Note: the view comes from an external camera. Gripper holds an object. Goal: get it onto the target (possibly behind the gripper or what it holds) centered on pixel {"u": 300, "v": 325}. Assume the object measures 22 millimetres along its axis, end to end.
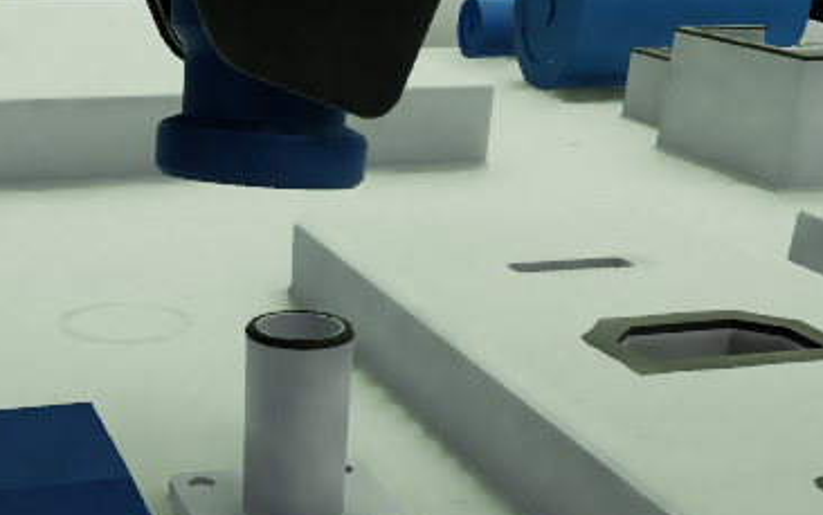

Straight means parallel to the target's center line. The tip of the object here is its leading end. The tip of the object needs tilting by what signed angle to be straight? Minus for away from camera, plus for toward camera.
-7°

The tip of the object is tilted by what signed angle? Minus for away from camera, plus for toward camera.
+7°

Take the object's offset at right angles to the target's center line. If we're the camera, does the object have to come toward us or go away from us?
away from us

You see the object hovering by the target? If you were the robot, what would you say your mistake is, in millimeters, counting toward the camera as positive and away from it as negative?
+3 mm

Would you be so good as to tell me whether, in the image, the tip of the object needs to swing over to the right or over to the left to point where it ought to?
It needs to swing 3° over to the right.

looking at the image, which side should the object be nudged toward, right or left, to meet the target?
right
